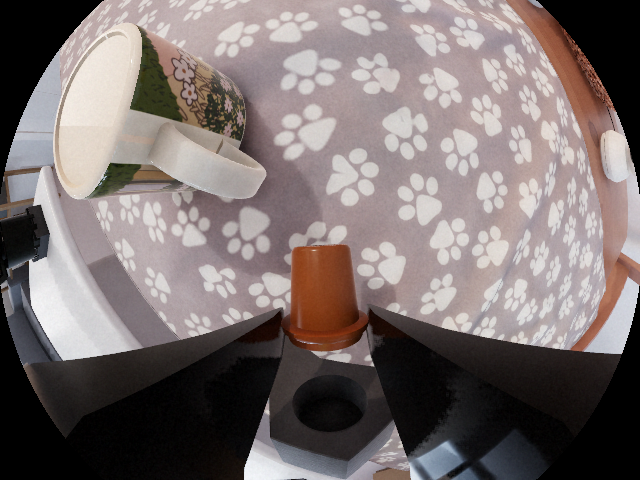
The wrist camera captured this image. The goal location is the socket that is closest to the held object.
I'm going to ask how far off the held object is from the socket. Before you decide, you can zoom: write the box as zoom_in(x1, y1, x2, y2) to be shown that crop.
zoom_in(150, 150, 480, 480)
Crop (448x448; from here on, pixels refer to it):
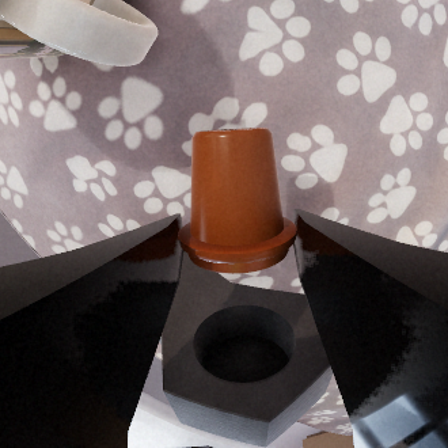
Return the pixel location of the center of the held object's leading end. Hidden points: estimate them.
[238, 252]
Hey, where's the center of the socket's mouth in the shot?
[244, 340]
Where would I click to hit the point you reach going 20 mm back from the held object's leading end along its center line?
[234, 178]
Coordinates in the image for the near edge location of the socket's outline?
[246, 382]
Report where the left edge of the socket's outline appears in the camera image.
[193, 341]
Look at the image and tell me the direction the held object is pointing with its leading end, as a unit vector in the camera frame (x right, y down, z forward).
[0.05, 1.00, -0.01]
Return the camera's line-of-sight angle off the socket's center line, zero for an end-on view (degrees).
35
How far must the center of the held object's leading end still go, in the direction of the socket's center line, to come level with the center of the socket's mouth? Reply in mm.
34.4 mm
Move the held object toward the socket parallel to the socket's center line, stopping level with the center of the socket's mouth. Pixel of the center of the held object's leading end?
[242, 328]
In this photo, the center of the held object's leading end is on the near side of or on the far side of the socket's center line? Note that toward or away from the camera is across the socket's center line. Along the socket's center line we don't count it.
far side
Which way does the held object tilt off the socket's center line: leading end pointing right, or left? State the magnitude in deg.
0°
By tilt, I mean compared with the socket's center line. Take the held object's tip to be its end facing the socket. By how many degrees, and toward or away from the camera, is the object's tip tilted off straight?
14 degrees, toward the camera.
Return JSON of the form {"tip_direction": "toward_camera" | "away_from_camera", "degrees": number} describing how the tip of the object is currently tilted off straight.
{"tip_direction": "toward_camera", "degrees": 14}
